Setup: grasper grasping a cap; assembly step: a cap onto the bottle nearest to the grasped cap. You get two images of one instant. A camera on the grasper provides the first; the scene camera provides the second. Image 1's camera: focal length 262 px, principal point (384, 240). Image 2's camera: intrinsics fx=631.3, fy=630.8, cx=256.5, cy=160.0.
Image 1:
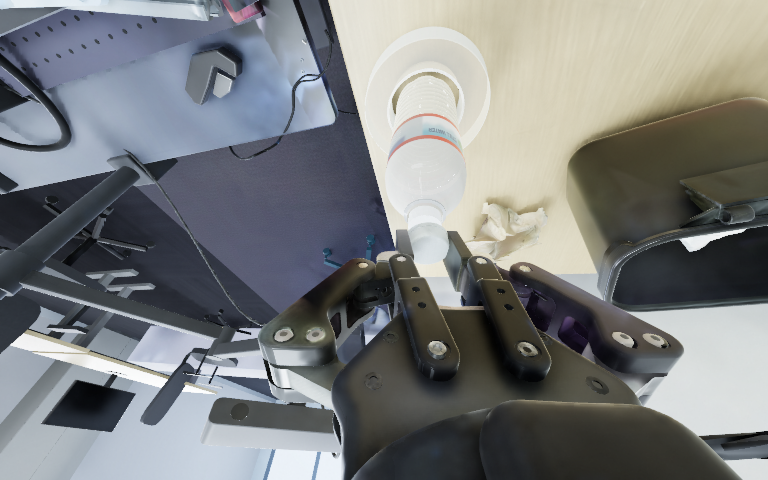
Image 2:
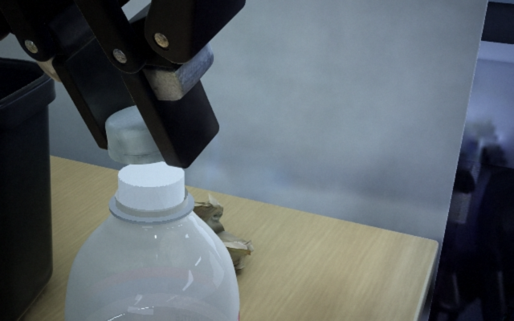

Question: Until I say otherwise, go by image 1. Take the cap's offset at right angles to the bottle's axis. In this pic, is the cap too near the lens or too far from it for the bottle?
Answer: Too far

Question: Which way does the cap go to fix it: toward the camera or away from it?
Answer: Toward the camera, 1 mm.

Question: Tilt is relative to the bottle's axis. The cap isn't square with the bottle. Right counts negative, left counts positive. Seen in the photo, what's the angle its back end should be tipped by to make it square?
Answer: 6.0°

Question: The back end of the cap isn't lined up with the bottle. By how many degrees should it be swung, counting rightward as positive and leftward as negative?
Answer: -6.0°

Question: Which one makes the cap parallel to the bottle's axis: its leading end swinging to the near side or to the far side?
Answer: Near side

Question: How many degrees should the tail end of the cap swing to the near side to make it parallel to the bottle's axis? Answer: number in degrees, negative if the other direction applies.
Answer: -4.9
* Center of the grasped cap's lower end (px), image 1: (426, 238)
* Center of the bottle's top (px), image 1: (424, 227)
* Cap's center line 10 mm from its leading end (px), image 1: (427, 249)
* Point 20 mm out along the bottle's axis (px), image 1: (424, 250)
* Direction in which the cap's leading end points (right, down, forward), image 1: [0.01, -0.70, 0.72]
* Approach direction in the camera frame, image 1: [0.10, -0.76, 0.64]
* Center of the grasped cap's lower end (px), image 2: (151, 147)
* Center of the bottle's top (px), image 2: (151, 173)
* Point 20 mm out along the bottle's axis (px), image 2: (150, 117)
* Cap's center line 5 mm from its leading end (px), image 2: (149, 133)
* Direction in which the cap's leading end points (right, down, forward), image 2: [0.09, 0.91, 0.41]
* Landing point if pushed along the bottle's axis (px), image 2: (151, 171)
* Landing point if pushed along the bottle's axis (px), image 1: (426, 228)
